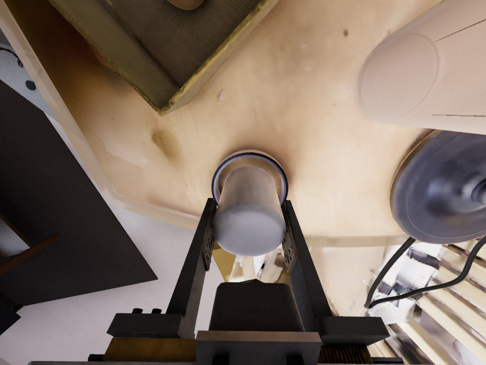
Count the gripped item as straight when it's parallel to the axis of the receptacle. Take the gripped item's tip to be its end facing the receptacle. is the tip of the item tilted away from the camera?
no

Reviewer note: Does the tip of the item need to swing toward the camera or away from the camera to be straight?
The tip needs to swing 10° away from the camera.

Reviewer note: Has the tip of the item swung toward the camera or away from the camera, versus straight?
The tip has swung 10° toward the camera.

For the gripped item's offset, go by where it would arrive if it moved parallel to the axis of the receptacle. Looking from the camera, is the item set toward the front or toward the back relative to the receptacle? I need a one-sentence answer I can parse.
It is set toward the front.

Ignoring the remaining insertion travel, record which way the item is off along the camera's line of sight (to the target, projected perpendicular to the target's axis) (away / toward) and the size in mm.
Toward, 6.0 mm
